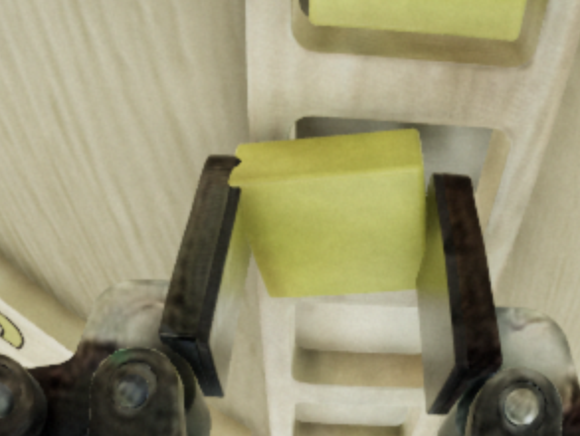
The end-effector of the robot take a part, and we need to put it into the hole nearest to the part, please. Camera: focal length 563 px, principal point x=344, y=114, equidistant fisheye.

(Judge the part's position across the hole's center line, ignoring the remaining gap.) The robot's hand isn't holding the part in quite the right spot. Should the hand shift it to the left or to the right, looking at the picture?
It should shift it to the right.
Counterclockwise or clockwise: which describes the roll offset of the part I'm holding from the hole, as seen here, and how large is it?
Counterclockwise, 12°.
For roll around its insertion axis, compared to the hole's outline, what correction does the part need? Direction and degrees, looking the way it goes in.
Clockwise 12°
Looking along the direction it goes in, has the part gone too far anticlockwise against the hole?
Yes
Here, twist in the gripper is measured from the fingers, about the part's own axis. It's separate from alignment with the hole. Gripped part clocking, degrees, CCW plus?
+12°
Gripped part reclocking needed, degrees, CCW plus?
-12°
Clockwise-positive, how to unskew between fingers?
+12°
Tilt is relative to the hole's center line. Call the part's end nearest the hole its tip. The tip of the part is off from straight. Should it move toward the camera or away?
away
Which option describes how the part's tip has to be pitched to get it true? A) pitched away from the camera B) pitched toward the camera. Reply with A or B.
A
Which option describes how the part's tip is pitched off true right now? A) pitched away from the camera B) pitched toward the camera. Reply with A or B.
B
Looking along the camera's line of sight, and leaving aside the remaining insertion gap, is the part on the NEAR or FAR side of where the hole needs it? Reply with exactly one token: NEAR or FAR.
NEAR
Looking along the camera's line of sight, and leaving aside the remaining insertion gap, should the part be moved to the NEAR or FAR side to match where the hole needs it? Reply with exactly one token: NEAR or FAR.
FAR
